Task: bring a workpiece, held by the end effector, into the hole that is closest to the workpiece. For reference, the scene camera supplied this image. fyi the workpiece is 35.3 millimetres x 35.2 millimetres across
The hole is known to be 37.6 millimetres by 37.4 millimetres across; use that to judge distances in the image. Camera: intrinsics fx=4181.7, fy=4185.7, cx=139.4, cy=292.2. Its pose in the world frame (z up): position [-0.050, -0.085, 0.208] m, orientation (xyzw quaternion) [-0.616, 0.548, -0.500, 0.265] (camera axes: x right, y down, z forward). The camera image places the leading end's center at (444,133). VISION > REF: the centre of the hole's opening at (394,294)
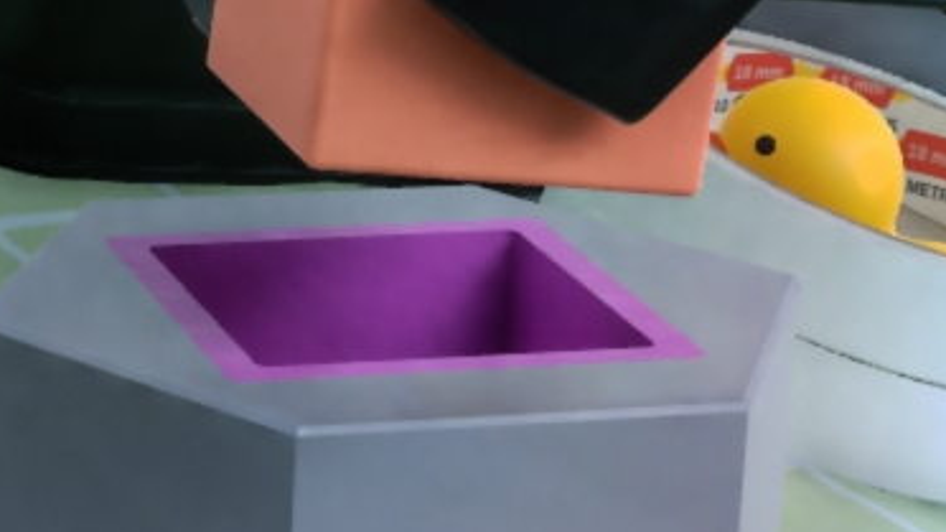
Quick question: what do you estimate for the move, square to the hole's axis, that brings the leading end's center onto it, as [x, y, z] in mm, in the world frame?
[14.9, 0.4, -2.0]
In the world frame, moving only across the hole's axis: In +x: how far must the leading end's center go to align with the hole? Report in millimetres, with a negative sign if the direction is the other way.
14.9
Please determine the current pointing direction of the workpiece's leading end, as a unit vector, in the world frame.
[-0.14, -0.18, -0.97]
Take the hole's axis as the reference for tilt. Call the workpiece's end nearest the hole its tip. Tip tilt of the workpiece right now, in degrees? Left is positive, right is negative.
+6°
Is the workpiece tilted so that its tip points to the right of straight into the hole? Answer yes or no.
no
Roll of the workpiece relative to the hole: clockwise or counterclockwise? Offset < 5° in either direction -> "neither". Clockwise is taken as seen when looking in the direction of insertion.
neither
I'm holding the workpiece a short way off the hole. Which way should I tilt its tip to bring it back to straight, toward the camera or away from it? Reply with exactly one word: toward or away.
away
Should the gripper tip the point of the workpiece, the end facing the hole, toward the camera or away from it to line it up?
Away from it
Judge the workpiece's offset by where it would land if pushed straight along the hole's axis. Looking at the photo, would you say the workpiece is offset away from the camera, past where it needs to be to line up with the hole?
No
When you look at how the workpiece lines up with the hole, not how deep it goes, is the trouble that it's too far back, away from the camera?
No
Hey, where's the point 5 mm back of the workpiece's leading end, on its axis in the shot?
(452,78)
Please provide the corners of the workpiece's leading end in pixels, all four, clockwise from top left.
(202,69), (567,98), (702,201), (306,172)
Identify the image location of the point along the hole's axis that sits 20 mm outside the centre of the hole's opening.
(405,84)
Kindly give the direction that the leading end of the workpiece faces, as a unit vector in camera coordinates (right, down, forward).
[-0.13, 0.95, 0.27]
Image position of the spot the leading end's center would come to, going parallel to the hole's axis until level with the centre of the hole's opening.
(432,344)
